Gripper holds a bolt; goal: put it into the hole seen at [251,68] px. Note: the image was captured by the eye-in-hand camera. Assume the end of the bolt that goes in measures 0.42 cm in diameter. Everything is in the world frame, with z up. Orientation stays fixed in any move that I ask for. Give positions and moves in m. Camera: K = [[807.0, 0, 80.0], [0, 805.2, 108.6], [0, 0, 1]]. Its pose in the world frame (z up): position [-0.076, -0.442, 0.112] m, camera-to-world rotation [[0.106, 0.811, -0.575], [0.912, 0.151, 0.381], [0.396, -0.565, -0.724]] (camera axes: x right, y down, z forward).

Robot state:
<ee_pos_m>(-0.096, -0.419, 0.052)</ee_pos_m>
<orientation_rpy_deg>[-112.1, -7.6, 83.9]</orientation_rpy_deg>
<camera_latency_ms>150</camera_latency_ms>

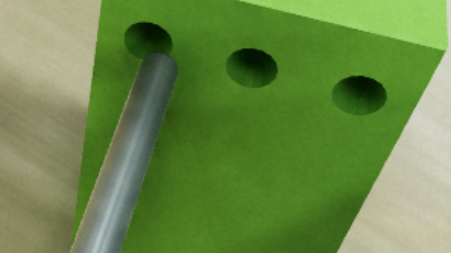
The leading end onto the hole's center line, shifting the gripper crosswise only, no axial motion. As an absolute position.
(-0.092, -0.411, 0.056)
